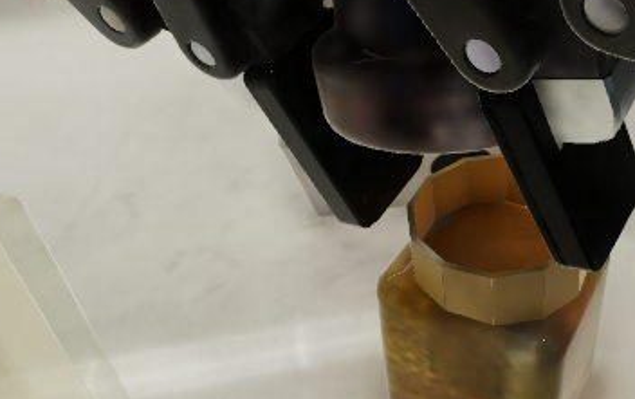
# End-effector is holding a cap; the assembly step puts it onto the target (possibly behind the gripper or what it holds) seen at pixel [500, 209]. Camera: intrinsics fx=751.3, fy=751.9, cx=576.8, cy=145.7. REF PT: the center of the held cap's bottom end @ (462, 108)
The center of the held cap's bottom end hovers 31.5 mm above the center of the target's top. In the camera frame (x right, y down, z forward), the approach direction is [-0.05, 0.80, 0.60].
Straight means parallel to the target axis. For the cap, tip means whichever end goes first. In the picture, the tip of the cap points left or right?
right
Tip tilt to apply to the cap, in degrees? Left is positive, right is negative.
+5.5°
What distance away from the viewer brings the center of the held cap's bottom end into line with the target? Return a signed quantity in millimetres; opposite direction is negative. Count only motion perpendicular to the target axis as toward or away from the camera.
9
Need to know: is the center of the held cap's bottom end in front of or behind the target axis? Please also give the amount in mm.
9 mm in front
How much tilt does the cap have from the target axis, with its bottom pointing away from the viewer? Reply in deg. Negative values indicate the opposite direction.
-13.7
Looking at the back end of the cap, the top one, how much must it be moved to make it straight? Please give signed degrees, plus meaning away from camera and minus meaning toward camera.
-13.7°
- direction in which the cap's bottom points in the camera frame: [0.08, 0.91, 0.40]
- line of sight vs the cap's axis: 70.2°
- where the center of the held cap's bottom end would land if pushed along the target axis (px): (468, 239)
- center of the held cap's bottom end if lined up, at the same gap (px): (498, 81)
